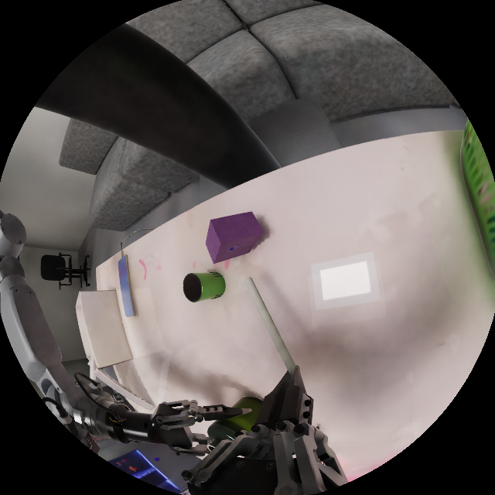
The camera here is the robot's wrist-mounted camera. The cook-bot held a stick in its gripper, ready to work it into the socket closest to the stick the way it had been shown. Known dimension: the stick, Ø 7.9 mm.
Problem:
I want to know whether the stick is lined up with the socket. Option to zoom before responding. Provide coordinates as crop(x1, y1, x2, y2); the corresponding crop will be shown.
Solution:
crop(180, 220, 280, 320)
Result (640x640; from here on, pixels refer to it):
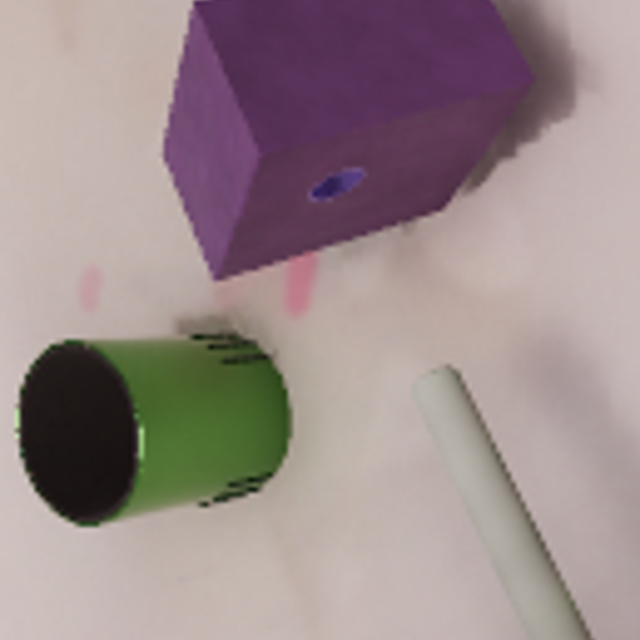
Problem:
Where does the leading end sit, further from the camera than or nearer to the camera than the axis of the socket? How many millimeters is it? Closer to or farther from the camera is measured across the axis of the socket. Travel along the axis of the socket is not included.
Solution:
Hard to tell from this view: somewhere between 5.0 mm nearer and 5.0 mm further. I'd look again from closer, or from another side.
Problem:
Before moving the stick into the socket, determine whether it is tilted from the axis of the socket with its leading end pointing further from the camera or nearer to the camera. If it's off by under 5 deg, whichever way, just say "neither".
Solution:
Further
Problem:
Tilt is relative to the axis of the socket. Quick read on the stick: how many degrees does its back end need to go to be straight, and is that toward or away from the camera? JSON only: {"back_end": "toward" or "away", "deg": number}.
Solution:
{"back_end": "away", "deg": 11}
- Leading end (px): x=433, y=378
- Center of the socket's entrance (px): x=336, y=185
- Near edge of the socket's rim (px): x=332, y=176
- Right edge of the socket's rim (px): x=362, y=173
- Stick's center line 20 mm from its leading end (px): x=489, y=494
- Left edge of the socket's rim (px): x=311, y=196
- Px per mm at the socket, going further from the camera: 2.2
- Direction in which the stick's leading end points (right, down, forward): [-0.40, -0.77, 0.49]
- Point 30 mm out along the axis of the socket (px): x=416, y=354
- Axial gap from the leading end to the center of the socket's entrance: 34.2 mm
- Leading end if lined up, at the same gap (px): x=428, y=379
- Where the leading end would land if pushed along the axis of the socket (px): x=341, y=186
